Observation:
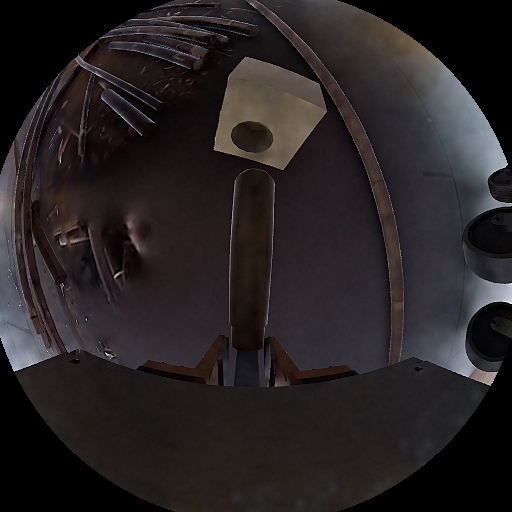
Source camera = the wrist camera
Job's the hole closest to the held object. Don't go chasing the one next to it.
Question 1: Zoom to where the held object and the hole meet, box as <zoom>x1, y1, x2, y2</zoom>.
<zoom>140, 60, 380, 300</zoom>
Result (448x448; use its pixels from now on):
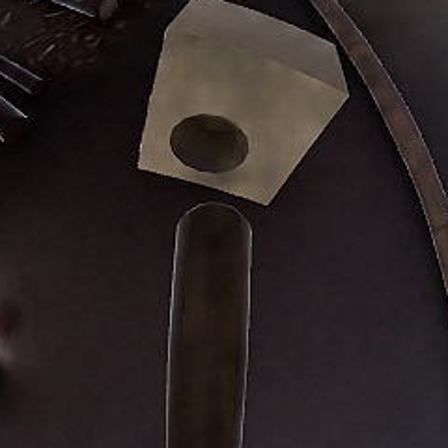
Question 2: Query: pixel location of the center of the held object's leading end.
[214, 215]
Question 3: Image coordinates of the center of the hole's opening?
[208, 145]
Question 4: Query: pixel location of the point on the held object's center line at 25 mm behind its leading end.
[211, 272]
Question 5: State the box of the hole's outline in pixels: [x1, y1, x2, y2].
[169, 114, 248, 173]
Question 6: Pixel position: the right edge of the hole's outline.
[248, 154]
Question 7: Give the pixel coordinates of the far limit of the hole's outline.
[203, 172]
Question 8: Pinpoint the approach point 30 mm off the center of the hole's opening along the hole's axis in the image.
[195, 196]
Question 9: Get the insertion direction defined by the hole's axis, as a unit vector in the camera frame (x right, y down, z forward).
[0.14, -0.96, 0.26]
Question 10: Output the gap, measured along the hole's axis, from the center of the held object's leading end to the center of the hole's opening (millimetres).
25.1
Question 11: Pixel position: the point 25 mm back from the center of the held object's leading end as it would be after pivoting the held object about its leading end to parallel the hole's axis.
[205, 267]
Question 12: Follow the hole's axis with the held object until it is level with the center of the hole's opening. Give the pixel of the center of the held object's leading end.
[223, 173]
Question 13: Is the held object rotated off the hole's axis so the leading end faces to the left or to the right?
Left
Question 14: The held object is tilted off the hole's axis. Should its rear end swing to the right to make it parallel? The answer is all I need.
No
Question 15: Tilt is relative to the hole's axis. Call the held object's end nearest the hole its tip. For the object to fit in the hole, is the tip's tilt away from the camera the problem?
No
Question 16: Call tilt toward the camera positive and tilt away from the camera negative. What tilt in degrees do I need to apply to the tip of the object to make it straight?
-7°
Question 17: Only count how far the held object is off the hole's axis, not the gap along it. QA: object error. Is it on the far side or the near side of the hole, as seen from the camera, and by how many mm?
Far side, 14.8 mm
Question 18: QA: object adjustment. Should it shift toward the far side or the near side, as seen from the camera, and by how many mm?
Near side, 14.8 mm
